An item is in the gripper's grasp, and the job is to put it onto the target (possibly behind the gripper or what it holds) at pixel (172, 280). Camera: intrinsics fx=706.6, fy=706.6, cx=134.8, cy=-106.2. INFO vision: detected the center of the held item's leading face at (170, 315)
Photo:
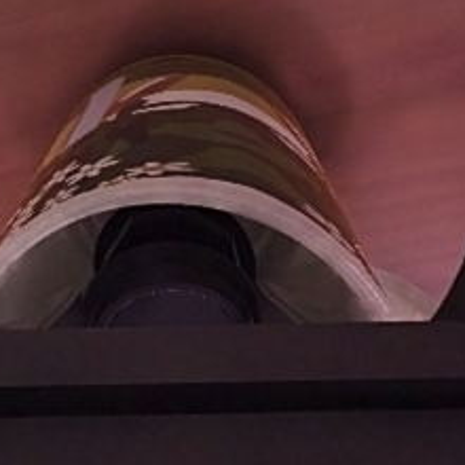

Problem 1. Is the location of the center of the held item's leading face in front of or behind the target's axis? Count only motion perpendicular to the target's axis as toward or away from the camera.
Behind

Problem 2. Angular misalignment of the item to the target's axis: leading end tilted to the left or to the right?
Left

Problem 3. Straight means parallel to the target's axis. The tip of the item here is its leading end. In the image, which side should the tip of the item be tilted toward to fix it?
Right

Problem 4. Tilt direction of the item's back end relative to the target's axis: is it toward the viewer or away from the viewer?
Away

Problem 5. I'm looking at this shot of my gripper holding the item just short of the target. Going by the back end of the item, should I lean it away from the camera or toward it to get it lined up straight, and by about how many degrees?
Toward the camera, 8.8°

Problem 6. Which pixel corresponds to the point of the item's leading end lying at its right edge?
(260, 317)

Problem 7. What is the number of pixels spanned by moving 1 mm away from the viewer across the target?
4.4

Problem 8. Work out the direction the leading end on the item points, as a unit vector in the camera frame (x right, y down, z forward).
[0.01, -0.27, 0.96]

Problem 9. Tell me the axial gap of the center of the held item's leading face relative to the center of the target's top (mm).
9 mm

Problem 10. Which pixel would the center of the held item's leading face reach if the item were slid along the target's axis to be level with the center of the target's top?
(171, 284)
